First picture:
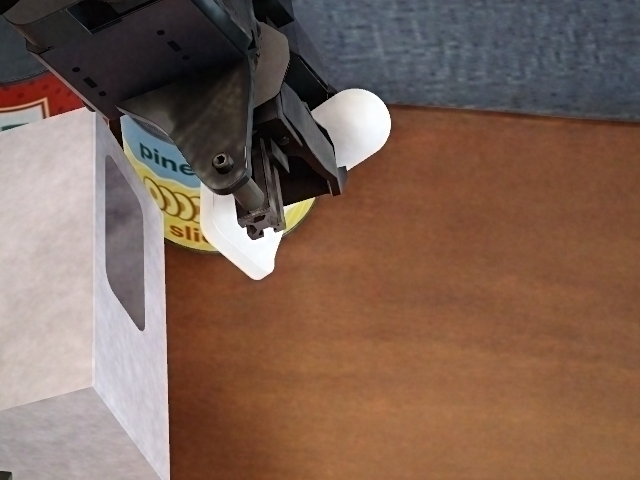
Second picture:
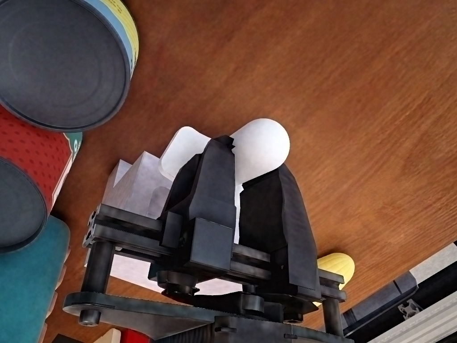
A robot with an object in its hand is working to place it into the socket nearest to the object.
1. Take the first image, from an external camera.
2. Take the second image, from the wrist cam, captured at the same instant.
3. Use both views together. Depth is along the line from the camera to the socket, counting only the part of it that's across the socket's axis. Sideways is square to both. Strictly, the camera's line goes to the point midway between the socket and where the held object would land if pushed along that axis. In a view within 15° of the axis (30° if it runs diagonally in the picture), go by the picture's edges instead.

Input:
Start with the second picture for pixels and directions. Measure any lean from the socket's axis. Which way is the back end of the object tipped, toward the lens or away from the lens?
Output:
Toward the lens

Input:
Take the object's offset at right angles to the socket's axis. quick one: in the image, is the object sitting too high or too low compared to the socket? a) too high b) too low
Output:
a

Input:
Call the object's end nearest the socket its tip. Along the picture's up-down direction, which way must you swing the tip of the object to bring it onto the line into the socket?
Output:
Downward

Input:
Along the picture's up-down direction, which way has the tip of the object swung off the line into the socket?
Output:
Upward

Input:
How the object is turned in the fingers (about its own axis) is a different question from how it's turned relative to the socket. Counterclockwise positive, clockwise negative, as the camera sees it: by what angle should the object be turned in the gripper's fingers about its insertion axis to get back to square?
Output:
14°

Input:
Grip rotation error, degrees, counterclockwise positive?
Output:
-14°

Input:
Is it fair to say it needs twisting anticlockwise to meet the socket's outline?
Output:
Yes
